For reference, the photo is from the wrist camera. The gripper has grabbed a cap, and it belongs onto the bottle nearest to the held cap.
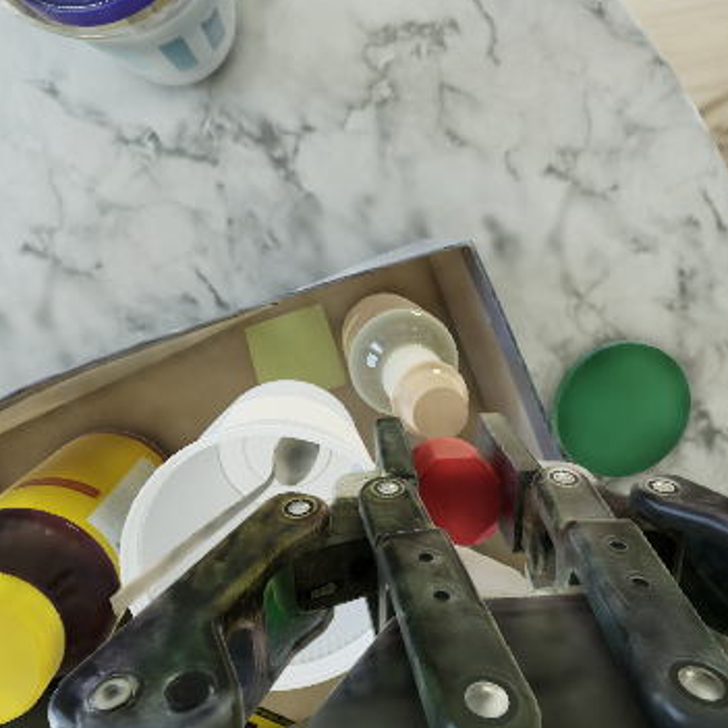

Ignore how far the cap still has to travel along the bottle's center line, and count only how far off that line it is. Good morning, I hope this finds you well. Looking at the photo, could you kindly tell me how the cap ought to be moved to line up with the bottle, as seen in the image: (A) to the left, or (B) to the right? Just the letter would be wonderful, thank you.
B
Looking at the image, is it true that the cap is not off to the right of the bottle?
Yes
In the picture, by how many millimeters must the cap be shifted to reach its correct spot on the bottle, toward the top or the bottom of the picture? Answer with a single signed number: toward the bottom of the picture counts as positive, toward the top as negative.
-10.0 mm
